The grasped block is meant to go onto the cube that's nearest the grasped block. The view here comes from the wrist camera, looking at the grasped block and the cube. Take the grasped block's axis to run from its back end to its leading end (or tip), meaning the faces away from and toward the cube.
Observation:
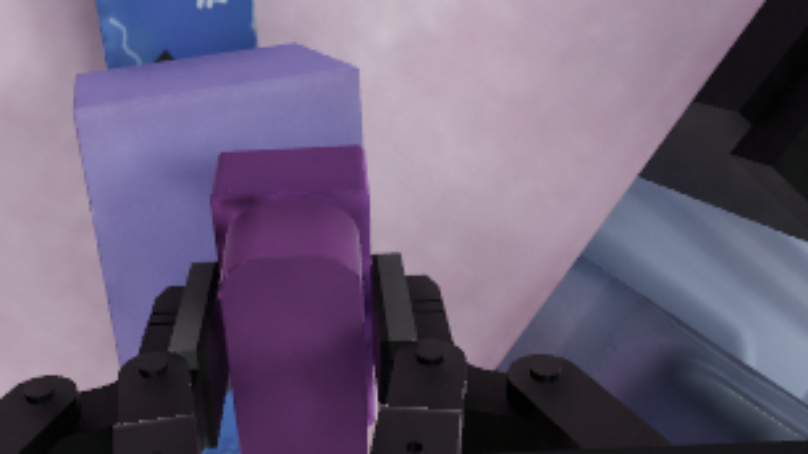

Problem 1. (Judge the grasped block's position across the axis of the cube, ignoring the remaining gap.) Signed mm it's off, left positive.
-9.1 mm
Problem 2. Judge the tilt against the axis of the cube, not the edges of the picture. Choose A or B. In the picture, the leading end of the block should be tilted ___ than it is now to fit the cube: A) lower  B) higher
A
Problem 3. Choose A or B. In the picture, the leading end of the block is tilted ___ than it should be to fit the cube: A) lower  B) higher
B
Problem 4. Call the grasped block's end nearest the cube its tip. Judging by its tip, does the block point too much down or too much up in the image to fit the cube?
up
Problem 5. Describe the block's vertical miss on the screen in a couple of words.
Too far down
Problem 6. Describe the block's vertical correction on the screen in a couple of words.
Move it up
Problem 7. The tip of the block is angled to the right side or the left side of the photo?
It is angled to the right side.
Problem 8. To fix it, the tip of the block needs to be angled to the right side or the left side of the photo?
It needs to be angled to the left side.
